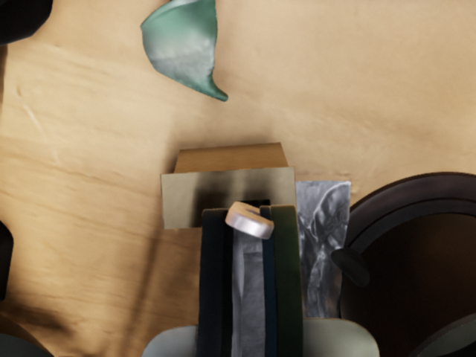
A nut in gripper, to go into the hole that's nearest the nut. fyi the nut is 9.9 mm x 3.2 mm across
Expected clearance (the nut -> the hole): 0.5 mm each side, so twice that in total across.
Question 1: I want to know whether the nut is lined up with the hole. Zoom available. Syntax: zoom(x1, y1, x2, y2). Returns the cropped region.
zoom(210, 170, 310, 270)
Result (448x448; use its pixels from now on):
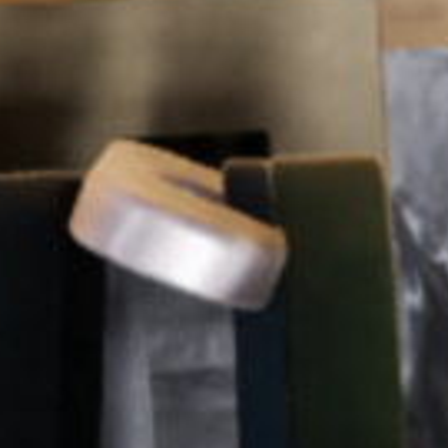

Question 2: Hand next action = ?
Roll the nut 24.7° counterclockwise, as seen from its rear end. Then slide it straight in.

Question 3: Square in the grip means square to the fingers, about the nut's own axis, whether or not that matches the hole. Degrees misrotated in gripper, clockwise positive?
+25.0°

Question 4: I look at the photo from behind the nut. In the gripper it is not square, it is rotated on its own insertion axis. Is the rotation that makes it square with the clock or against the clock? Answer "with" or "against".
against
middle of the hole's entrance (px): (188,168)
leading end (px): (189,191)
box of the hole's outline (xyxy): [101, 130, 276, 207]
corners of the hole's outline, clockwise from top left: (101,139), (272,130), (276,197), (105,207)
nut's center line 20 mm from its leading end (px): (178,239)
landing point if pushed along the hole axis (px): (191,162)
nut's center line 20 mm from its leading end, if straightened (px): (186,230)
